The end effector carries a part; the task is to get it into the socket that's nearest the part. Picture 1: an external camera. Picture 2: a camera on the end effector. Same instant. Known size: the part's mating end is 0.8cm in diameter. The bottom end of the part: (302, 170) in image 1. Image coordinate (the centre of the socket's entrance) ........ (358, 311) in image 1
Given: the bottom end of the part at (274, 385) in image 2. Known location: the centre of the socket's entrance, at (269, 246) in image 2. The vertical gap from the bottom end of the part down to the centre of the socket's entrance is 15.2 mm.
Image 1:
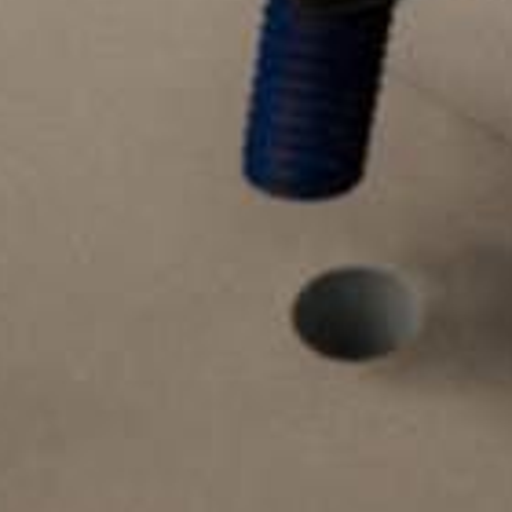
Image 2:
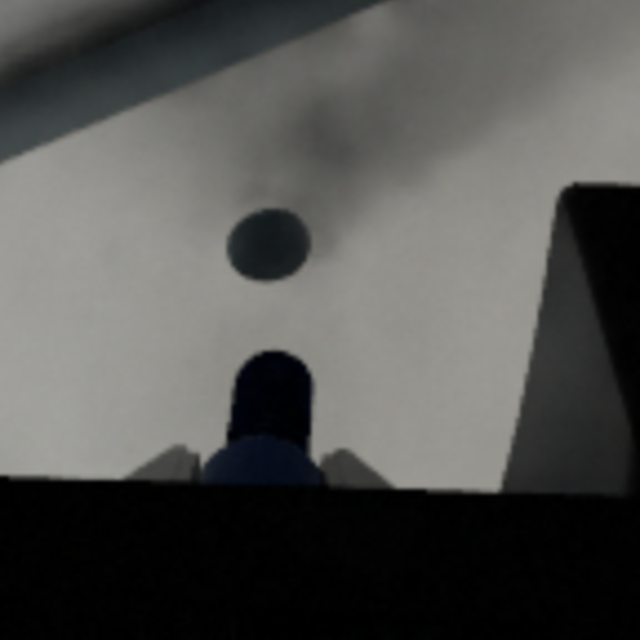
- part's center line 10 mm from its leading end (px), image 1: (324, 39)
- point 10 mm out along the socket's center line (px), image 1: (364, 215)
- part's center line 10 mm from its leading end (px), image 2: (267, 449)
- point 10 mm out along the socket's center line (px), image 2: (277, 311)
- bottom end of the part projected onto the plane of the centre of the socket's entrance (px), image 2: (262, 280)
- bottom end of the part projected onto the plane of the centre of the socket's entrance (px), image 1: (297, 321)
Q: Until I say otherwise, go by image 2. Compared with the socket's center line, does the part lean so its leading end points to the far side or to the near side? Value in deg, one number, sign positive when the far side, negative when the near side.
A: 11
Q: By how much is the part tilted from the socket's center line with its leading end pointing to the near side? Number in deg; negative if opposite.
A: -11
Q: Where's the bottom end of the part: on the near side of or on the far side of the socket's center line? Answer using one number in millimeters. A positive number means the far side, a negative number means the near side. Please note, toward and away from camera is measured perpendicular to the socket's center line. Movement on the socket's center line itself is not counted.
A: 4
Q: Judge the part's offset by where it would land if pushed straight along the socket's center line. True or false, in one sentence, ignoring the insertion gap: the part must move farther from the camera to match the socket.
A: False, it must not move farther from the camera.
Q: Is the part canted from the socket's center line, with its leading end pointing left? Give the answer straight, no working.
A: no
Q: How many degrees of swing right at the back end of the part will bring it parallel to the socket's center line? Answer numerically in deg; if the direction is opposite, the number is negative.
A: 8
